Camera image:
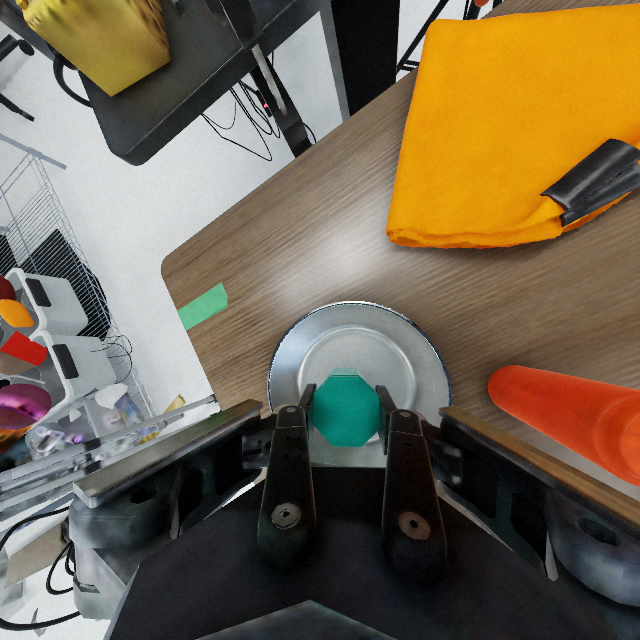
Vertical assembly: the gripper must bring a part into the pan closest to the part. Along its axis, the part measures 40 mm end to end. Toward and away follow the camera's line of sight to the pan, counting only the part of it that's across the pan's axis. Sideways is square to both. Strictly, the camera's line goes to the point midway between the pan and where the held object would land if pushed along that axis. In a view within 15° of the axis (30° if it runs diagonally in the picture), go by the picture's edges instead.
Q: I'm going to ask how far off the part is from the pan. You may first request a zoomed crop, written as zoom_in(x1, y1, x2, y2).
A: zoom_in(230, 270, 560, 600)
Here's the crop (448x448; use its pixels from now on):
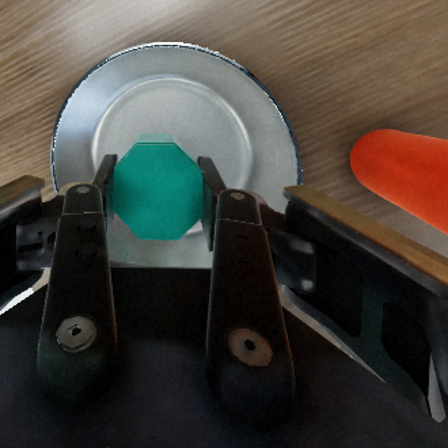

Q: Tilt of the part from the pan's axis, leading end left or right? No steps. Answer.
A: Left

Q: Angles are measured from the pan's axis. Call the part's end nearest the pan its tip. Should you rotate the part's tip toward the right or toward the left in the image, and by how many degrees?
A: Toward the right, 5°

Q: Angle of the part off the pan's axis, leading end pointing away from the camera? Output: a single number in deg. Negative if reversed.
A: 9

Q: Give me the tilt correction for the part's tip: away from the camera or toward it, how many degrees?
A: Toward the camera, 9°

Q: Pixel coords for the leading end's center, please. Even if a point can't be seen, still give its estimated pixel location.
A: (157,169)

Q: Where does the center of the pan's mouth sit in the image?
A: (163,166)

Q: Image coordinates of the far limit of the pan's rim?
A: (120,268)

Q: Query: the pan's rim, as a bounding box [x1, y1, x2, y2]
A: [55, 46, 295, 286]

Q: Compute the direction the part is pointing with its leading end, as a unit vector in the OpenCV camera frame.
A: [0.10, 0.10, 0.99]

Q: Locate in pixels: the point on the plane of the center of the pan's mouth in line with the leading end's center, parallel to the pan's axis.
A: (159,164)
